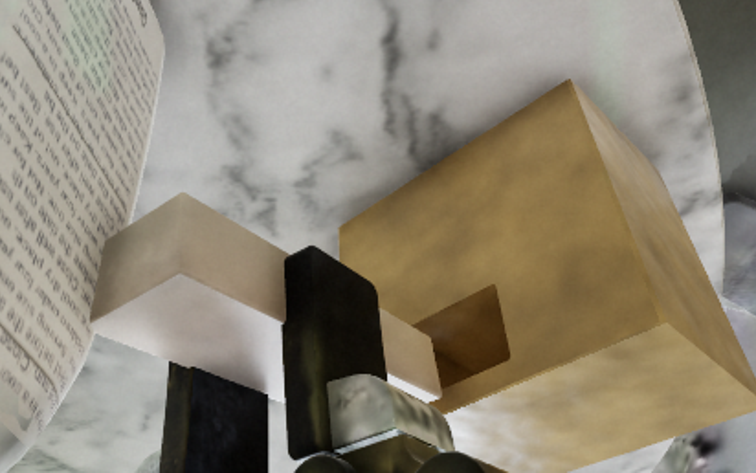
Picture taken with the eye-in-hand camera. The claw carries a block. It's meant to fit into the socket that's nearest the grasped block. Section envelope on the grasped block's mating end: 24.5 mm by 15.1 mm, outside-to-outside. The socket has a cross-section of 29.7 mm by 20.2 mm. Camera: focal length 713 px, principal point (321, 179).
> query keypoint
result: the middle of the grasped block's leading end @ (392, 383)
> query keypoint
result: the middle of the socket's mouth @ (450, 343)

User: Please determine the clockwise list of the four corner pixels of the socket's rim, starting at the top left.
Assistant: (399, 331), (495, 282), (511, 359), (406, 405)
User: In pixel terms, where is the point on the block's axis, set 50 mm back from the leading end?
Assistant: (243, 313)
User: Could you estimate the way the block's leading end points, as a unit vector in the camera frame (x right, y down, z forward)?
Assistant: [0.62, 0.45, 0.64]
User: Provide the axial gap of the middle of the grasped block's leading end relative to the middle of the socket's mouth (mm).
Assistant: 8 mm
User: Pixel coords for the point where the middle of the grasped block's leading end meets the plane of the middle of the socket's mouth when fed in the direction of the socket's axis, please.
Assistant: (414, 394)
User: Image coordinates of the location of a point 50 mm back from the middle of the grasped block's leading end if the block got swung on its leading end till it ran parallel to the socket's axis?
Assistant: (224, 296)
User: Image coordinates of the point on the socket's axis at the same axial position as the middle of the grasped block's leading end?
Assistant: (430, 331)
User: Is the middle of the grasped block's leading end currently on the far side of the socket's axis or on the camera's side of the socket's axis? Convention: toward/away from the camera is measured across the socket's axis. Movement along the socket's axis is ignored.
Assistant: Far side
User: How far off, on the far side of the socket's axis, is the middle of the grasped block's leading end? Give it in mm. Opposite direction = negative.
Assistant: 3
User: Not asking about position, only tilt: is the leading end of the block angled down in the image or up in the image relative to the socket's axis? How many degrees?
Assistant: Up, 1°
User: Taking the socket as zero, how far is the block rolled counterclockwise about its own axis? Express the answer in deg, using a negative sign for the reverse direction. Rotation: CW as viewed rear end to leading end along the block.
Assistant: 0
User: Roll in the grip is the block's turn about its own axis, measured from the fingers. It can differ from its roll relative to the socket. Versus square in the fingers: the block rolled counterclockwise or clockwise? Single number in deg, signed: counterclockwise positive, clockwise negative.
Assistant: 1
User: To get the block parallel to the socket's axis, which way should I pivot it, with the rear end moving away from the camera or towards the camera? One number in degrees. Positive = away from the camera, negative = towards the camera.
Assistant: 10
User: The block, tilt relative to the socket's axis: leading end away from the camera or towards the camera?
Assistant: Away
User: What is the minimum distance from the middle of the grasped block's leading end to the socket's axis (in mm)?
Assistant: 15 mm
